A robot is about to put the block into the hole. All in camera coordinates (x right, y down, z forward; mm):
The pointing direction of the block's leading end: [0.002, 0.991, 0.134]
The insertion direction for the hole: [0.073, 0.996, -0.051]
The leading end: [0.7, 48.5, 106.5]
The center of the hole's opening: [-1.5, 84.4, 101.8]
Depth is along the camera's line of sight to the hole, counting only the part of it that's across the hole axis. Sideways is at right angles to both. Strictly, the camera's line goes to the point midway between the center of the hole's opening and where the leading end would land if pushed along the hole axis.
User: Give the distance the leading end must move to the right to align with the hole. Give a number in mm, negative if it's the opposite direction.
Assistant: -5.0
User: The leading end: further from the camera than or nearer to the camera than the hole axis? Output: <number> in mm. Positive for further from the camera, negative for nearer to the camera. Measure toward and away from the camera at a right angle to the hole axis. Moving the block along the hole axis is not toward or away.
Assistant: 2.6
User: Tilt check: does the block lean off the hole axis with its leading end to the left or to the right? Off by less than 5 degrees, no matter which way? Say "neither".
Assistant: neither
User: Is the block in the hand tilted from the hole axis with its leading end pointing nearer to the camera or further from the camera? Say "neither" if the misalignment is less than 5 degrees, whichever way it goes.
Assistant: Further
